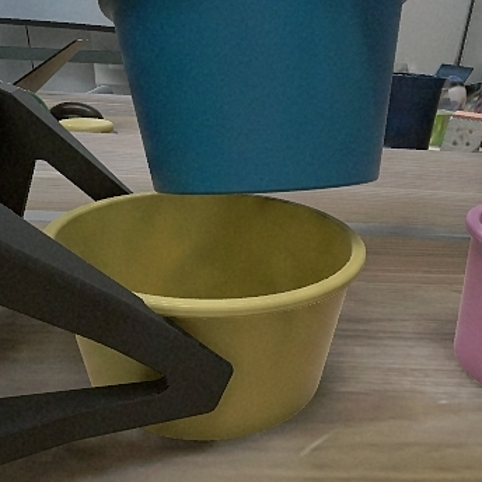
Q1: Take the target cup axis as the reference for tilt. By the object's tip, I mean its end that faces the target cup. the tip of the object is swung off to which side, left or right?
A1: right
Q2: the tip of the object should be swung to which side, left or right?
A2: left
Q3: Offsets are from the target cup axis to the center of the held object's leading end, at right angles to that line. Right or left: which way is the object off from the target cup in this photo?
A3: It's off to the right.
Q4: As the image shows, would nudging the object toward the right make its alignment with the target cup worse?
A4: Yes
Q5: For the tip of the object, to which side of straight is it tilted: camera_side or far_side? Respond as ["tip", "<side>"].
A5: ["tip", "camera_side"]
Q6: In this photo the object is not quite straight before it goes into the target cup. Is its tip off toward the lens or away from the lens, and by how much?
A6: Toward the lens, 11°
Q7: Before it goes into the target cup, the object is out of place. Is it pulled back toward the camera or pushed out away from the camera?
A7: Pushed out
